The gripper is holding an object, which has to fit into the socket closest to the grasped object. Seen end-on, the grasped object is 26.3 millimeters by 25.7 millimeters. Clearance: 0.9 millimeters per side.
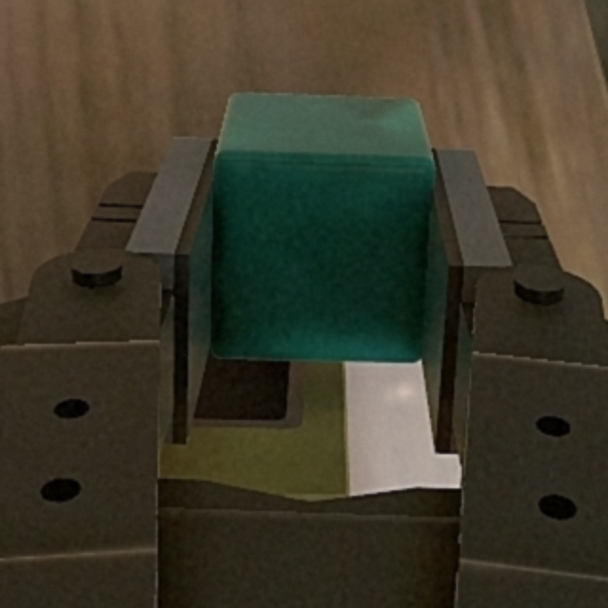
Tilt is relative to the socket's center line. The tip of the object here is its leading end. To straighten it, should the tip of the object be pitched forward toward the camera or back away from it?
The tip should be pitched forward toward the camera.
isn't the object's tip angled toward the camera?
no
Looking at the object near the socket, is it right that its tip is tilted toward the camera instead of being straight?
No
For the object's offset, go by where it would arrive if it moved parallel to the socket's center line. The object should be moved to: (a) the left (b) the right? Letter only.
a
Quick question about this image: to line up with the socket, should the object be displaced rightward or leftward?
It should be displaced leftward.
